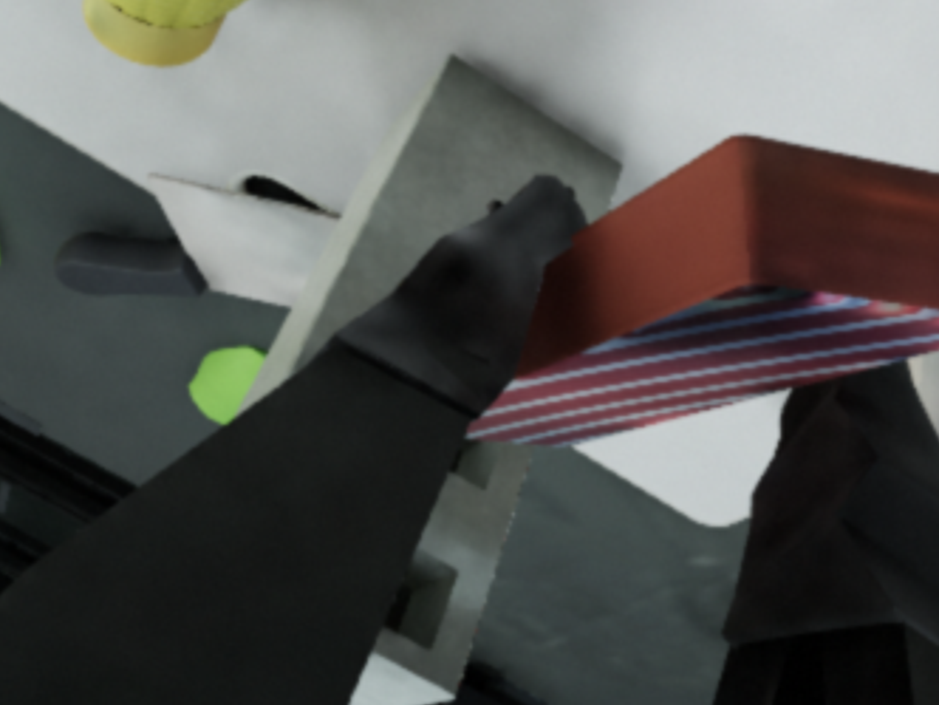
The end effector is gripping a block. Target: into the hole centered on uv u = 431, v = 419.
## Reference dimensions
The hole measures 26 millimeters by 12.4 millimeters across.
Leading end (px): (483, 396)
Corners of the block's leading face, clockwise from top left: (395, 343), (567, 362), (568, 448), (390, 433)
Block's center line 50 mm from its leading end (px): (691, 311)
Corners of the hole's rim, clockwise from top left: (379, 348), (508, 424), (485, 491), (349, 413)
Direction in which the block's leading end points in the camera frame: [-0.38, 0.38, 0.85]
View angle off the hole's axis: 30°
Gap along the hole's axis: 36.0 mm
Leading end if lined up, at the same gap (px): (541, 345)
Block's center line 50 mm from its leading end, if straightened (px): (720, 240)

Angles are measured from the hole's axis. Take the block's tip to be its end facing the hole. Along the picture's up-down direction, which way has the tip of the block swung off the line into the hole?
Upward

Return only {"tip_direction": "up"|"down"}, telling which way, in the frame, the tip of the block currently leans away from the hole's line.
{"tip_direction": "up"}

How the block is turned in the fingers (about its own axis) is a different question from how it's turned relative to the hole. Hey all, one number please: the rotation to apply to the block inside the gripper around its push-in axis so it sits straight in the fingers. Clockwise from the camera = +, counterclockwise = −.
24°

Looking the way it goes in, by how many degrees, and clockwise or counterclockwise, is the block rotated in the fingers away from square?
It's rotated 24° counterclockwise away from square.

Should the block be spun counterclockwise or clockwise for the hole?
Clockwise

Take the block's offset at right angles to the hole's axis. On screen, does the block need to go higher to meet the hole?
Yes

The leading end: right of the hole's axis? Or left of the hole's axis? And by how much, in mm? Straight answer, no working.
Left, 9.1 mm

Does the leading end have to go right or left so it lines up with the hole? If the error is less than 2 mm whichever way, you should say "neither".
Right
